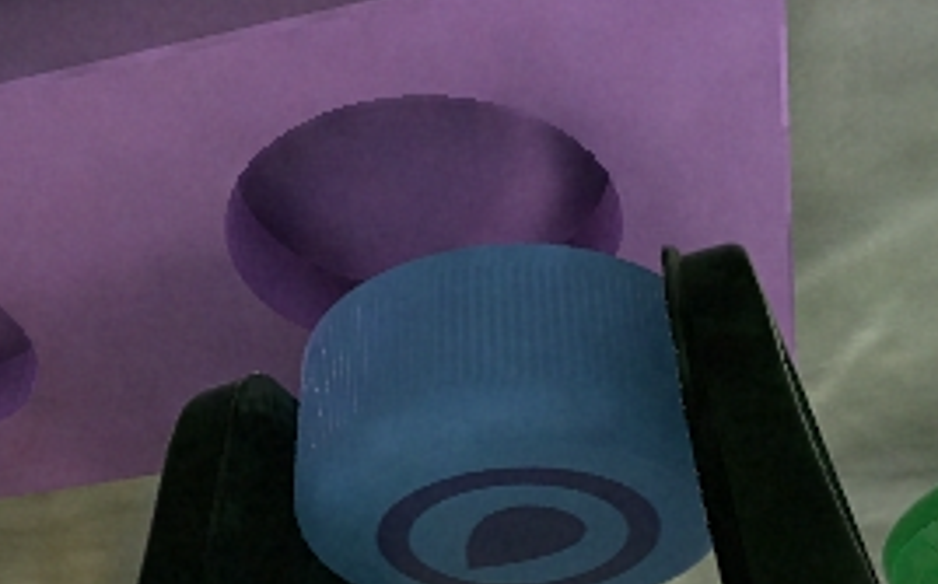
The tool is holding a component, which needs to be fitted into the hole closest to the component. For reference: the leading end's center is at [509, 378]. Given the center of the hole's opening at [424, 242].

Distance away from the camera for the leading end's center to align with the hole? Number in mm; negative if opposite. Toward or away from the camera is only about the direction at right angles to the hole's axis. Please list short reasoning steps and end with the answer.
Leading end at [509, 378], hole at [424, 242]
Gap along the axis ≈ 14.9 mm
Pushed straight in, it lands at [499, 236]
Its miss has a component of 3.0 px towards the camera
Scale that way ≈ 7.29 px/mm
Offset = 3.0 / 7.29 = 0.4 mm
Answer: 0.4
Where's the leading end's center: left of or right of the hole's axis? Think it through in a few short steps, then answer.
Leading end at [509, 378], hole at [424, 242]
Gap along the axis ≈ 14.9 mm
Pushed straight in, it lands at [499, 236]
Its miss has a component of 75.2 px right
Scale that way ≈ 11.31 px/mm
Offset = 75.2 / 11.31 = 6.6 mm
Answer: Right
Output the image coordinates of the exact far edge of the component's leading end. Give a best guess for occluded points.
[508, 479]
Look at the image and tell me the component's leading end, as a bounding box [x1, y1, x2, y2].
[304, 243, 716, 479]
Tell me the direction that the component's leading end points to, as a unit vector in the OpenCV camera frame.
[-0.01, -0.78, 0.63]
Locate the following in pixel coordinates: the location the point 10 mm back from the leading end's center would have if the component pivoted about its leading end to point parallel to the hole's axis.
[516, 490]
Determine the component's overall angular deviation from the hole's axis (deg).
1 deg
